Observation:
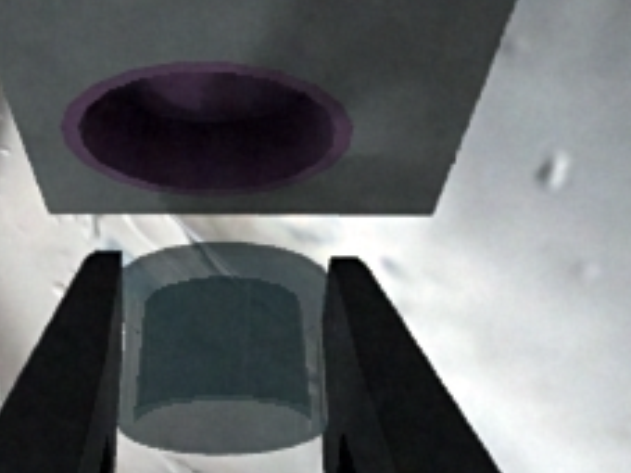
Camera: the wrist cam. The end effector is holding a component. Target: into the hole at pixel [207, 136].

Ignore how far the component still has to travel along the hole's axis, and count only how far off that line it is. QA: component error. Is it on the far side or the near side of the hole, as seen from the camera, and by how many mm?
Far side, 15.7 mm
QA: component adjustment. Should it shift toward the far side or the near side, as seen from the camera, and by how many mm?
Near side, 15.7 mm
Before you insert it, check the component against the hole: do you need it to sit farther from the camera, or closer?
Closer
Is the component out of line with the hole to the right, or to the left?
right
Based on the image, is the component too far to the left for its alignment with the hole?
No
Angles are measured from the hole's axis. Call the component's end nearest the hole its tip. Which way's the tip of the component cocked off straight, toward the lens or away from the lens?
Away
